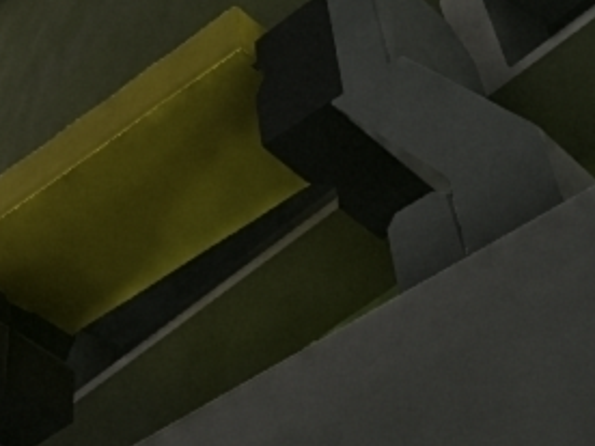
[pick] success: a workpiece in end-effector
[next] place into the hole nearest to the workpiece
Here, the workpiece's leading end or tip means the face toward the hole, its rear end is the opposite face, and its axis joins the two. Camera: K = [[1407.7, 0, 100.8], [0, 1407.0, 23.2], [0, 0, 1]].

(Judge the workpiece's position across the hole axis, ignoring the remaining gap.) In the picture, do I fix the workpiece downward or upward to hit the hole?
Fix it downward in the picture.
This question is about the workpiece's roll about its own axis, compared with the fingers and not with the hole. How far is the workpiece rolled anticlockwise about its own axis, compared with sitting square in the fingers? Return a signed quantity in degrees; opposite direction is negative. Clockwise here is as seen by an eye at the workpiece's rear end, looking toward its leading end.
0
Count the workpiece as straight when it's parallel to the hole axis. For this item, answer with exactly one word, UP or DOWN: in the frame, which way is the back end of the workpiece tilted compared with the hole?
UP
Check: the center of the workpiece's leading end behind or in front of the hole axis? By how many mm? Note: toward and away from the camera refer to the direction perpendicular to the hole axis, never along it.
10 mm in front
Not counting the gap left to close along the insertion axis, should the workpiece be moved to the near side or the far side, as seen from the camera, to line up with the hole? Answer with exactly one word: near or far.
far
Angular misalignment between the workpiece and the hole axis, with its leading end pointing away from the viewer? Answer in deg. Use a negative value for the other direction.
+1
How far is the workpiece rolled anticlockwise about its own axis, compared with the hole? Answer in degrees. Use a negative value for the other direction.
+1
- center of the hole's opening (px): (180, 264)
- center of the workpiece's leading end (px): (205, 226)
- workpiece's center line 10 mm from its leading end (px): (142, 181)
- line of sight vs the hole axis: 55°
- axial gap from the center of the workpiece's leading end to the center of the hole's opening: 6 mm
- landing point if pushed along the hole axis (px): (246, 246)
